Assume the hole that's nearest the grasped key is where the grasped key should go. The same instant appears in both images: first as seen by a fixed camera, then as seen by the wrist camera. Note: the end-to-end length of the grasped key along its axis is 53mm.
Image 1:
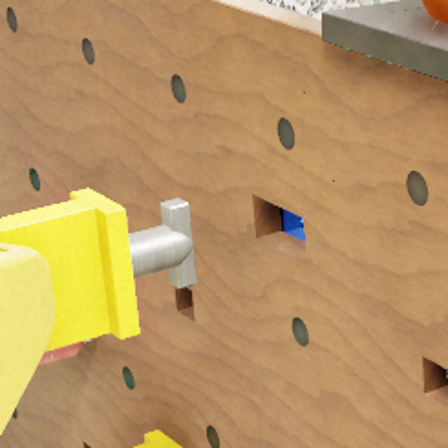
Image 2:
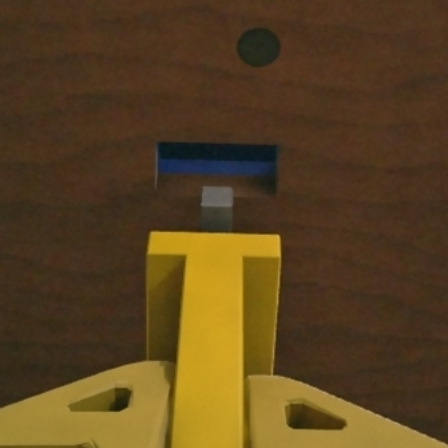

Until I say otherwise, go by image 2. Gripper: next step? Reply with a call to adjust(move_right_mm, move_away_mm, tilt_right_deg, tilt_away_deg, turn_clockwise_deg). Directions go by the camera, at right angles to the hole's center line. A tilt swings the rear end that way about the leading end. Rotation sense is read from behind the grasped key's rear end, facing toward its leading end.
adjust(0.1, 2.4, 1, 0, 0)
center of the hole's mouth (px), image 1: [279, 228]
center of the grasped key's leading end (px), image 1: [188, 241]
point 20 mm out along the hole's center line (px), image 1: [187, 254]
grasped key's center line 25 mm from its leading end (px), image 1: [62, 275]
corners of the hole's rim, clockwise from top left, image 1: [252, 194], [303, 218], [306, 263], [256, 237]
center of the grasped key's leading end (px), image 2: [215, 238]
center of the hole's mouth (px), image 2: [217, 170]
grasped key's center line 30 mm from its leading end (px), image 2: [207, 423]
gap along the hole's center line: 19.5 mm
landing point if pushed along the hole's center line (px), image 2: [216, 155]
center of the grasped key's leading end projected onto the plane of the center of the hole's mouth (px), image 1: [278, 216]
